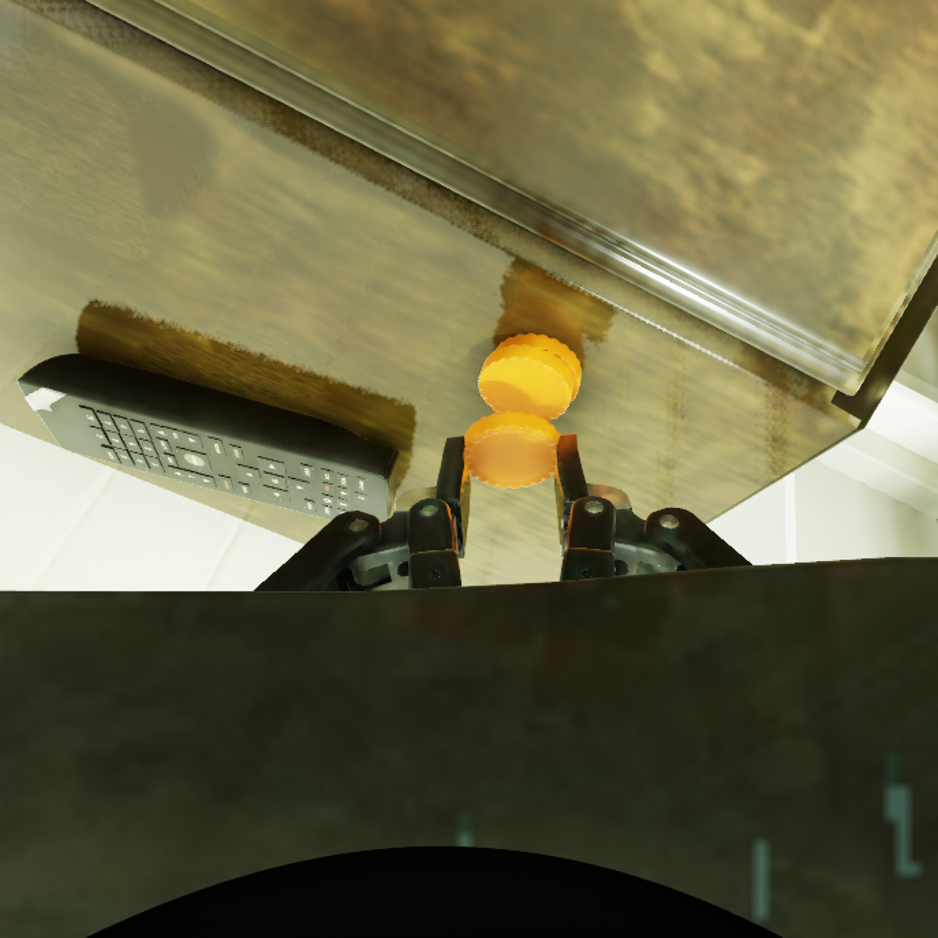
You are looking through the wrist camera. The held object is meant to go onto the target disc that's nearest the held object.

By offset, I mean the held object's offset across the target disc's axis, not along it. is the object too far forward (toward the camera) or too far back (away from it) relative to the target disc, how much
too far back, 4.2 mm
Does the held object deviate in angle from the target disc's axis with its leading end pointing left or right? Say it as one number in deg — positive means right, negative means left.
-11.9
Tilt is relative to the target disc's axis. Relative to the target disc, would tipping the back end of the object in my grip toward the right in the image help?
No
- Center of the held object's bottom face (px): [511, 443]
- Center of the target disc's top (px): [523, 393]
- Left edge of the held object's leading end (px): [463, 438]
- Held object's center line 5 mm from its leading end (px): [511, 455]
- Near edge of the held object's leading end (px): [520, 410]
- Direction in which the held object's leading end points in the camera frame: [0.03, -0.79, 0.61]
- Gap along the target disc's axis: 18.8 mm
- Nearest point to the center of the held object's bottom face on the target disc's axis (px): [511, 435]
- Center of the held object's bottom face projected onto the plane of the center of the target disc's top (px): [523, 401]
